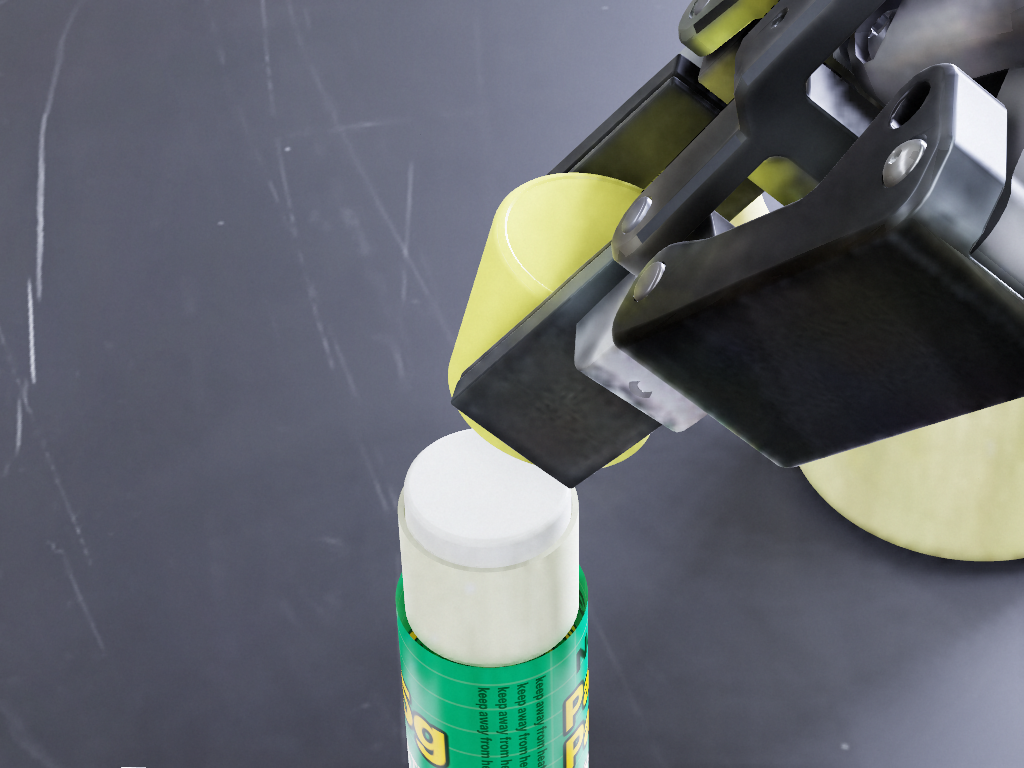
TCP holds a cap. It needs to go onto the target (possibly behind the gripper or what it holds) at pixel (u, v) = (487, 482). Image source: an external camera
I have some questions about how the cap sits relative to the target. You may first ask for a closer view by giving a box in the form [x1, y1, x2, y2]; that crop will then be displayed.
[360, 250, 810, 700]
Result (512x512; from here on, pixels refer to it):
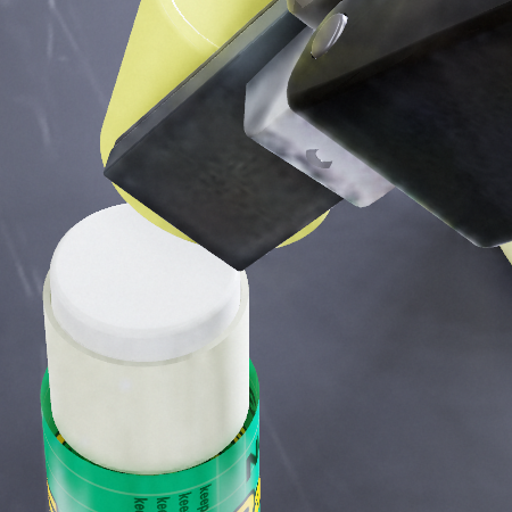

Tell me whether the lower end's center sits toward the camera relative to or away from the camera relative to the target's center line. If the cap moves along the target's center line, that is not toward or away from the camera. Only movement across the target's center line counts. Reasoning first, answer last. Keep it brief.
Lower end at [218, 162], target at [144, 264]
Gap along the axis ≈ 18.8 mm
Pushed straight on, it lands at [220, 268]
Its miss has a component of 5.9 px toward the camera
Scale that way ≈ 5.47 px/mm
Offset = 5.9 / 5.47 = 1.1 mm
So: toward

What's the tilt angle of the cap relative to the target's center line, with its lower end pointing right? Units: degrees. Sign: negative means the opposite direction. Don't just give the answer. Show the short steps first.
Lower end at [218, 162]
10 mm back along its center line: [237, 105]
If it were straight, that would be at [217, 102]
The difference has a component of 20.1 px right
At about 8.16 px/mm, that's 20.1 / 8.16 = 2.5 mm
Its upper end leans asin(2.5 / 10) = 14° that way, so its lower end points left
So: -14

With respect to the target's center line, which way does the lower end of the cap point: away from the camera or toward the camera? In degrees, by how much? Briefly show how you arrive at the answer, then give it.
Lower end at [218, 162]
10 mm back along its center line: [237, 105]
If it were straight, that would be at [217, 102]
The difference has a component of 1.9 px toward the camera
At about 5.45 px/mm, that's 1.9 / 5.45 = 0.3 mm
Its upper end leans asin(0.3 / 10) = 2° that way, so its lower end points away from the camera
So: away, 2°
